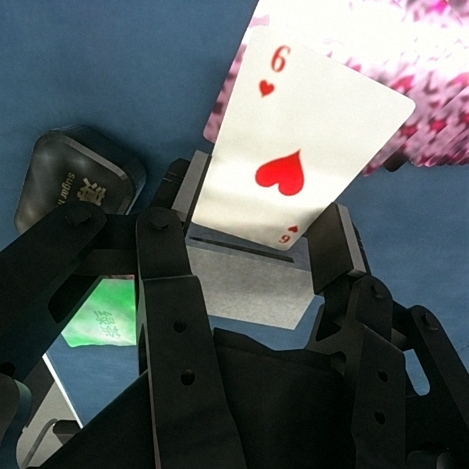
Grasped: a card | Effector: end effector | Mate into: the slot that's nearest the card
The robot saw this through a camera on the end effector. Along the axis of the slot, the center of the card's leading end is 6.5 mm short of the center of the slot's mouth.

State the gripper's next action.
Swing the card's rear end 9.4 degrees left and 15.1 degrees farther from the camera, pivoting on its leading end. Move the card 3 mm right. Then guide it straight in.

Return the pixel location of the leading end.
x=239, y=237

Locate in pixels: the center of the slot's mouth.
x=242, y=248

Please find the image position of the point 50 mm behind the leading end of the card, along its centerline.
x=283, y=163

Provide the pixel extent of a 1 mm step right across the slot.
1.8

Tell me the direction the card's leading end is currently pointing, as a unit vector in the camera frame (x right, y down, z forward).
[-0.34, 0.60, 0.73]

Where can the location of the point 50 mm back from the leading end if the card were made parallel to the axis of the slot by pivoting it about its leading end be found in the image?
x=268, y=146

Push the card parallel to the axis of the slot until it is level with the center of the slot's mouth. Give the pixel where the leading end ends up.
x=236, y=246

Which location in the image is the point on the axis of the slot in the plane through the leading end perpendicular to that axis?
x=245, y=239
